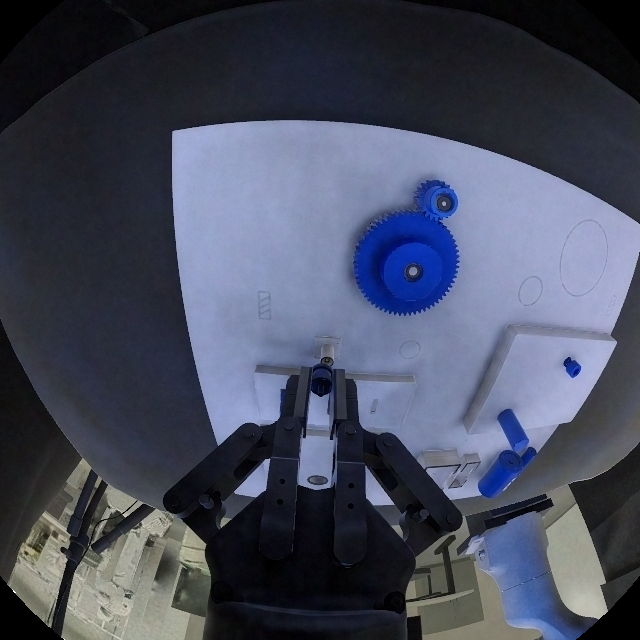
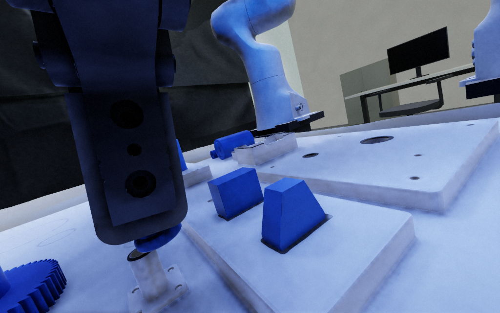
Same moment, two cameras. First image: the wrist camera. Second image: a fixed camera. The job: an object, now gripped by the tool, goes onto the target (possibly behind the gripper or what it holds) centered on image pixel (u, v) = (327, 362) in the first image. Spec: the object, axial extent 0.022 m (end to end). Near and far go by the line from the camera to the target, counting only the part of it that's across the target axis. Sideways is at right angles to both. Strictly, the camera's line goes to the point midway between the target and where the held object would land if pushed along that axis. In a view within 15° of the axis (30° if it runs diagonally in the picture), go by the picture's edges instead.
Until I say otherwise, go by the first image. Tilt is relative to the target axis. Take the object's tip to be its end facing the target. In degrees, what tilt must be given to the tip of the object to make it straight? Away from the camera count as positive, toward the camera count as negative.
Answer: -5°

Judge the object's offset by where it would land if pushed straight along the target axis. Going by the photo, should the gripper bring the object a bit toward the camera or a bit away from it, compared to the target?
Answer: A bit toward the camera, 7 mm.

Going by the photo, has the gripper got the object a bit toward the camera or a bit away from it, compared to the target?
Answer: A bit away from the camera, 7 mm.

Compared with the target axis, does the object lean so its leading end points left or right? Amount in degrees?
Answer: 0 degrees
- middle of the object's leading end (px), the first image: [322, 372]
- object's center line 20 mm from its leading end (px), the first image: [320, 392]
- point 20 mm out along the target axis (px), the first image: [326, 383]
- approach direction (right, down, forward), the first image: [0.05, -0.47, 0.88]
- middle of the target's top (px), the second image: [140, 250]
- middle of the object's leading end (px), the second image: [160, 237]
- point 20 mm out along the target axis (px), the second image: [117, 194]
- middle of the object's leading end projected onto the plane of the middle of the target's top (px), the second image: [163, 242]
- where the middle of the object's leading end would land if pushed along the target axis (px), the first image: [322, 370]

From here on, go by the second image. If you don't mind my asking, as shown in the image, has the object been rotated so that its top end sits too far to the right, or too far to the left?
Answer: Its top end sits 5° too far to the left.

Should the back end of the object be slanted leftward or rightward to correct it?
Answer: It should be slanted rightward.

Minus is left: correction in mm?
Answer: -7 mm
